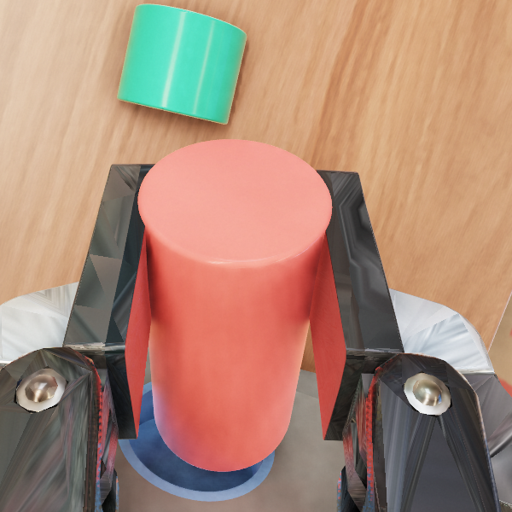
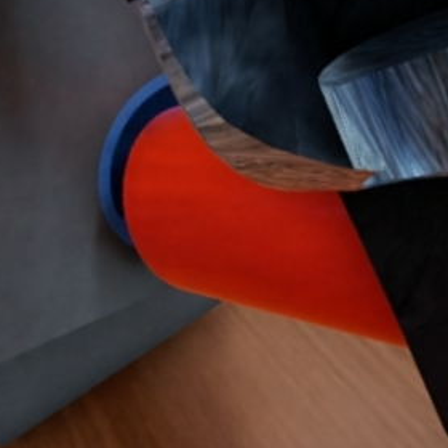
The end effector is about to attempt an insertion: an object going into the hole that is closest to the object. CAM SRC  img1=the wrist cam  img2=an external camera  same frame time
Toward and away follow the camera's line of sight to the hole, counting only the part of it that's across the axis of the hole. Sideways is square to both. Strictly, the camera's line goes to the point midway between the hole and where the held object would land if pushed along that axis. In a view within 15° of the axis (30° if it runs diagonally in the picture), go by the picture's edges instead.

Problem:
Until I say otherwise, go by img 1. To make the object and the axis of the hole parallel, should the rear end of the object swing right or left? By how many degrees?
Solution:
8° right
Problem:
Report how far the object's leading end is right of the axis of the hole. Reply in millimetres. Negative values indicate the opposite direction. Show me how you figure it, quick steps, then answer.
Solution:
Leading end at (223, 404), hole at (197, 431)
Gap along the axis ≈ 7.2 mm
Pushed straight in, it lands at (215, 429)
Its miss has a component of 16.2 px right
Scale that way ≈ 4.52 px/mm
Offset = 16.2 / 4.52 = 3.6 mm
Answer: 3.6
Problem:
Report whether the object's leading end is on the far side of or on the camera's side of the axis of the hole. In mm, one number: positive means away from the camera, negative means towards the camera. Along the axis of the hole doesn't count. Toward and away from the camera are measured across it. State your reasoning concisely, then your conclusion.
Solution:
Img 1: leading end at (223, 404), hole at (197, 431)
Img 2: leading end at (195, 195), hole at (184, 163)
Let g be the gap along the axis, d the offset away from img 1's camera, and s the offset to the right in img 1
s ≈ 3.6 mm
In img 1 it looks 6.8 mm out along the axis: 0.74 g + 0.68 d - 0.01 s = 6.8
In img 2 it looks 3.9 mm across the axis (down is positive): 0.8 d + 0.61 s = 3.9
Solving: g = 7.3 mm, d = 2.1 mm
Answer: 2.1
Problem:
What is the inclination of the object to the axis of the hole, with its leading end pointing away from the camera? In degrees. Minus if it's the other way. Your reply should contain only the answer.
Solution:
21
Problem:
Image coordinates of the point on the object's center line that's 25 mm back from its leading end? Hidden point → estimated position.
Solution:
(227, 334)
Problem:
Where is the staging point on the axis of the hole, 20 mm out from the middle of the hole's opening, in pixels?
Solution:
(220, 357)
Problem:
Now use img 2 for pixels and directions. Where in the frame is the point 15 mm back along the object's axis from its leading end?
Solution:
(272, 194)
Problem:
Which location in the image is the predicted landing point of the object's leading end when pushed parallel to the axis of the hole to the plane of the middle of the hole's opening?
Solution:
(169, 179)
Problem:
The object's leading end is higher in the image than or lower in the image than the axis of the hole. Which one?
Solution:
Lower
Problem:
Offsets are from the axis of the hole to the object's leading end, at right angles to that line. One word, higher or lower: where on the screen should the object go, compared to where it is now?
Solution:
higher
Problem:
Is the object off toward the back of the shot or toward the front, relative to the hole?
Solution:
Toward the front
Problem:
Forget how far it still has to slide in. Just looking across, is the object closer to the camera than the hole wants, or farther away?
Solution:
closer
